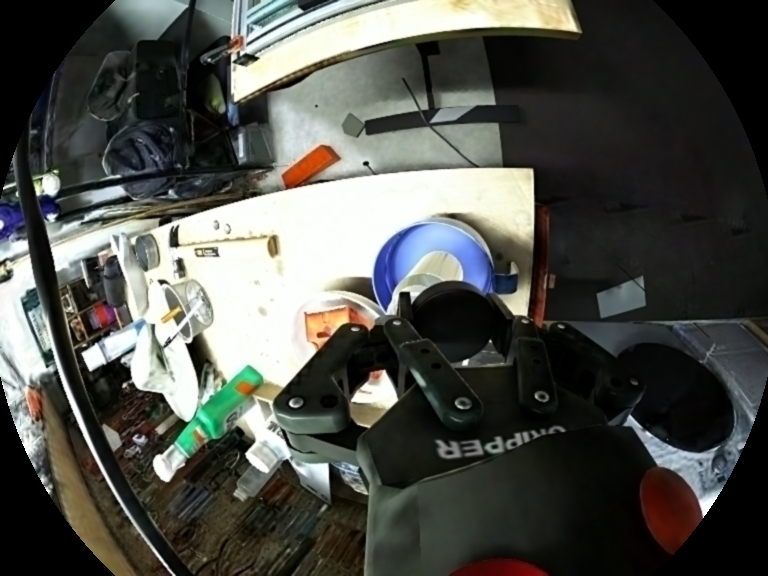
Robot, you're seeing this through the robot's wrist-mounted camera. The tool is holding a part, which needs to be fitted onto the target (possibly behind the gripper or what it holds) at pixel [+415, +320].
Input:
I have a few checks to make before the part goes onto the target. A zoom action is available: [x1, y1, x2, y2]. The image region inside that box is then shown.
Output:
[360, 210, 570, 420]
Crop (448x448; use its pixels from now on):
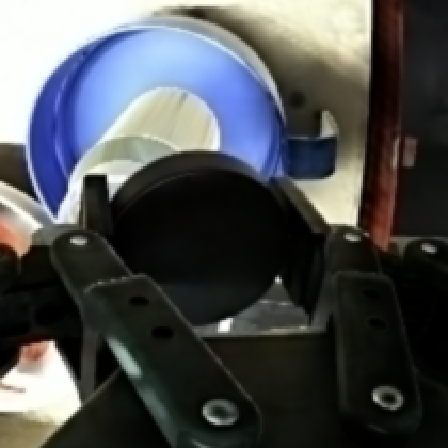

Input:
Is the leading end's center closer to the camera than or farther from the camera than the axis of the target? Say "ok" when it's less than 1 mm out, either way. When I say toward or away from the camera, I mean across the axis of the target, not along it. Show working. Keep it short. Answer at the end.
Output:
Leading end at (191, 233), target at (118, 236)
Gap along the axis ≈ 9.7 mm
Pushed straight on, it lands at (195, 218)
Its miss has a component of 45.6 px closer to the camera
Scale that way ≈ 2.98 px/mm
Offset = 45.6 / 2.98 = 15.3 mm
Answer: Closer

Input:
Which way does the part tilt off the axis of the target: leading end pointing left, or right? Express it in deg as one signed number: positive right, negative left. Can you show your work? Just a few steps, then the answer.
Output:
Leading end at (191, 233)
10 mm back along its center line: (197, 253)
If it were straight, that would be at (186, 250)
The difference has a component of 11.3 px right
At about 3.81 px/mm, that's 11.3 / 3.81 = 3.0 mm
Its tail end leans asin(3.0 / 10) = 17° that way, so its leading end points left
Answer: -17

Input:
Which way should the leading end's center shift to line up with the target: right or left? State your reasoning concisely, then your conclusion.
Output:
Leading end at (191, 233), target at (118, 236)
Gap along the axis ≈ 9.7 mm
Pushed straight on, it lands at (195, 218)
Its miss has a component of 64.6 px right
Scale that way ≈ 3.36 px/mm
Offset = 64.6 / 3.36 = 19.2 mm
Answer: Left

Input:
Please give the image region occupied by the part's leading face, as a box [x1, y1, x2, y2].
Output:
[100, 149, 278, 304]

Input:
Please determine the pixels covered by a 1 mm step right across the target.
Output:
3.3

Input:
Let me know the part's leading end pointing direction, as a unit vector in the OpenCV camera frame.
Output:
[0.05, -0.42, 0.90]
